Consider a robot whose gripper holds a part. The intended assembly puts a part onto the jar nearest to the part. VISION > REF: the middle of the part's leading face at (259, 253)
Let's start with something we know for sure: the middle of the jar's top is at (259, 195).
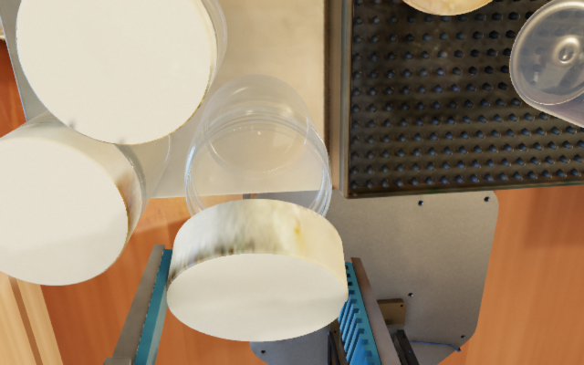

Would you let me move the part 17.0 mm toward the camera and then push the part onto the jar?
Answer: No. Swing the part's rear end 3° right and 24° toward the camera, pivoting on its leading end. Then make that move, and slide it straight on.
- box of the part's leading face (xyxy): [174, 198, 342, 294]
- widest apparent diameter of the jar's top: 147 px
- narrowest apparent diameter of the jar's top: 130 px
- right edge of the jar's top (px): (331, 193)
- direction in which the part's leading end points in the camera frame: [-0.03, -0.73, 0.68]
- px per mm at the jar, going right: 2.6
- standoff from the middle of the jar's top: 13.8 mm
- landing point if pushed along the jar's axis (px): (258, 234)
